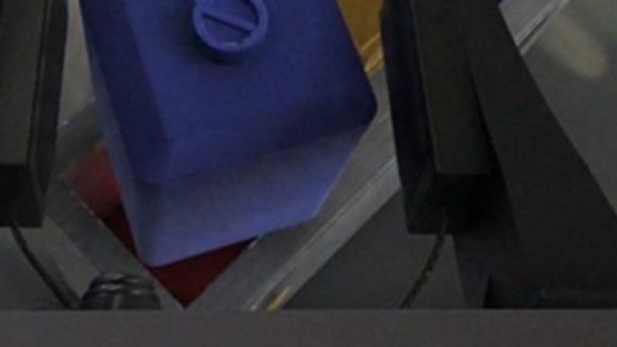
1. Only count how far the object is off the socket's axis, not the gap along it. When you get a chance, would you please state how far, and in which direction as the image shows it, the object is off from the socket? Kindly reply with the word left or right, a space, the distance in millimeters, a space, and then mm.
right 3.7 mm
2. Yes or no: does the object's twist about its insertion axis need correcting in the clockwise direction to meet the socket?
No
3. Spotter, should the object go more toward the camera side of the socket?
Yes
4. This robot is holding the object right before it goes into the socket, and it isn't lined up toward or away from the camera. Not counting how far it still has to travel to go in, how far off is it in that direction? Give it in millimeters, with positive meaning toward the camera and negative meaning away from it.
-1.9 mm
